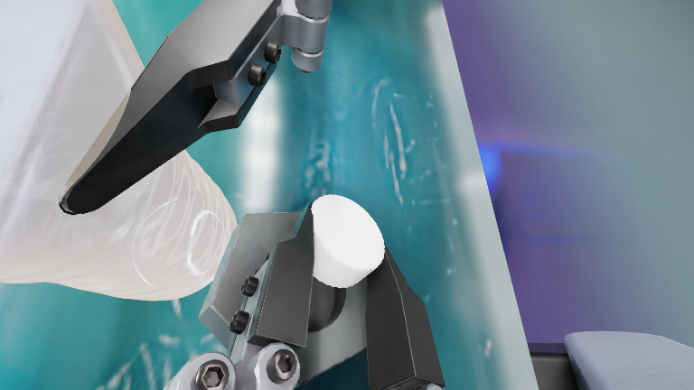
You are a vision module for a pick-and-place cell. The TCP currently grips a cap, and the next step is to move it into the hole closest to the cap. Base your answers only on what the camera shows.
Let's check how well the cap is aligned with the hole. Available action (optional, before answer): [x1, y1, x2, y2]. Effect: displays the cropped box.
[170, 130, 430, 390]
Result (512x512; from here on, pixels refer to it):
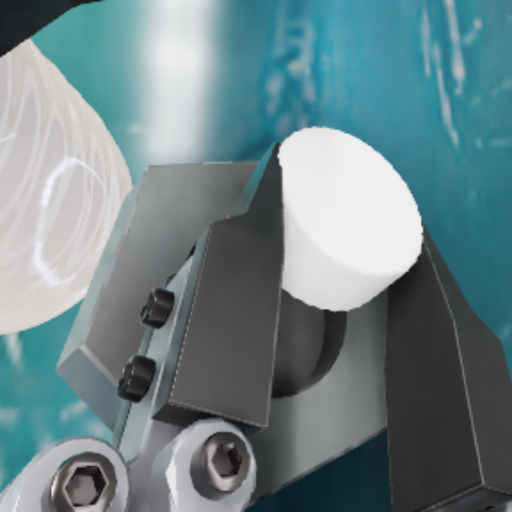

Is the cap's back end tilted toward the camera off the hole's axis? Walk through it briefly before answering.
Leading end at (316, 231)
10 mm back along its center line: (342, 207)
If it were straight, that would be at (342, 212)
The difference has a component of 3.1 px away from the camera
At about 3.35 px/mm, that's 3.1 / 3.35 = 0.9 mm
Its back end leans asin(0.9 / 10) = 5° that way, so its leading end points toward the camera
So: No

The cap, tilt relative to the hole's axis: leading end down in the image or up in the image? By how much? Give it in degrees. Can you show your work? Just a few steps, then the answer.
Leading end at (316, 231)
10 mm back along its center line: (342, 207)
If it were straight, that would be at (342, 212)
The difference has a component of 4.8 px up in the image
At about 4.79 px/mm, that's 4.8 / 4.79 = 1.0 mm
Its back end leans asin(1.0 / 10) = 6° that way, so its leading end points down in the image
So: Down, 6°

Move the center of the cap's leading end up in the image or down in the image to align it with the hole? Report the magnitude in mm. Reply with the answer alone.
Down, 5.6 mm

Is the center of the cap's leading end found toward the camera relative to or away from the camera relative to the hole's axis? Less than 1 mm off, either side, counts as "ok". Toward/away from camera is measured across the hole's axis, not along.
Away

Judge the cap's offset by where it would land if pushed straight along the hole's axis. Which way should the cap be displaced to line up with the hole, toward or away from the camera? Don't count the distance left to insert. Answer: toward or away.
toward
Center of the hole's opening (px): (271, 296)
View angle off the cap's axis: 48°
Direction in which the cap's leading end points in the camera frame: [-0.57, 0.62, 0.53]
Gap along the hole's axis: 8.4 mm
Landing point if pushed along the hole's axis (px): (296, 246)
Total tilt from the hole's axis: 8°
